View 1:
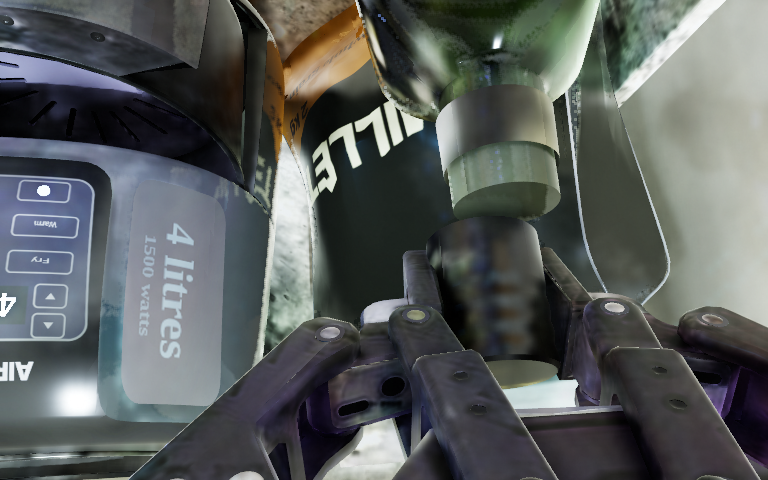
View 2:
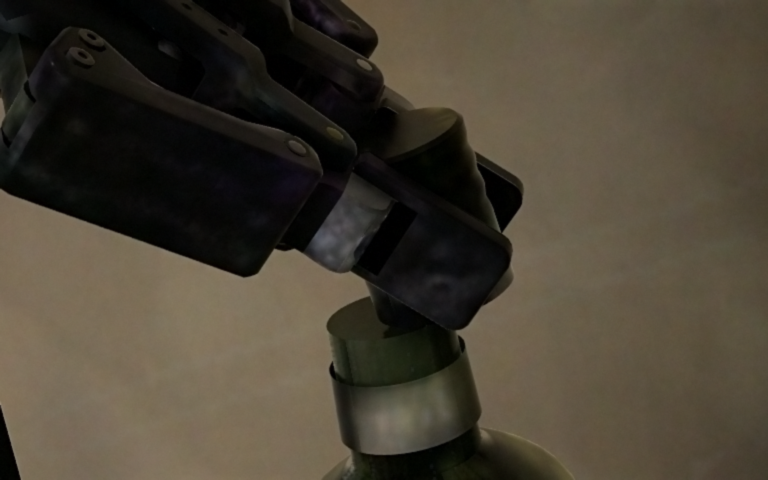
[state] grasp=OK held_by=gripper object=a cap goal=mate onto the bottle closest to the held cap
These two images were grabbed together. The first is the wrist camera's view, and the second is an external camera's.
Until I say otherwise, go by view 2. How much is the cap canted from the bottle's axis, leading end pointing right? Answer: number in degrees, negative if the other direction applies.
7
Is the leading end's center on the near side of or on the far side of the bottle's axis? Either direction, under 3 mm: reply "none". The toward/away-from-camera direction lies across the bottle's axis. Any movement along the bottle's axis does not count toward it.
Near side
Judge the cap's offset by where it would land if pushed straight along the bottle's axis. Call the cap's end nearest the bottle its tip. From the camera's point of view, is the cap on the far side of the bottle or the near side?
The near side
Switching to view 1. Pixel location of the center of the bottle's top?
(506,205)
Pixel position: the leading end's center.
(481,243)
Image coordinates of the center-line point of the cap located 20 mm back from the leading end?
(489,311)
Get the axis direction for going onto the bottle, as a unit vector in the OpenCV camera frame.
[-0.05, -0.93, 0.37]
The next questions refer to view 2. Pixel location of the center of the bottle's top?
(388,314)
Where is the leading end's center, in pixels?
(445,293)
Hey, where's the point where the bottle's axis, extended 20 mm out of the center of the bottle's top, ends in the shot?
(369,229)
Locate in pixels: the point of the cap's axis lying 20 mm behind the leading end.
(417,210)
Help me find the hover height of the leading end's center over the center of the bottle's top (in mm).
4.8 mm
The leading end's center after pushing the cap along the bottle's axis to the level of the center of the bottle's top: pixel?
(449,314)
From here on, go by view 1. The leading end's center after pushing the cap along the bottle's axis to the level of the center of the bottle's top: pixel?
(479,228)
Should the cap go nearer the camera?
Yes
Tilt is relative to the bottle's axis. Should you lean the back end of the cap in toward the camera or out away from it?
away
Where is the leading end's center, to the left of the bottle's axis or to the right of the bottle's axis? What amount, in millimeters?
Left, 7.9 mm
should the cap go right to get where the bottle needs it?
yes
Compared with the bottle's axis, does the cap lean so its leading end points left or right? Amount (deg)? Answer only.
0°
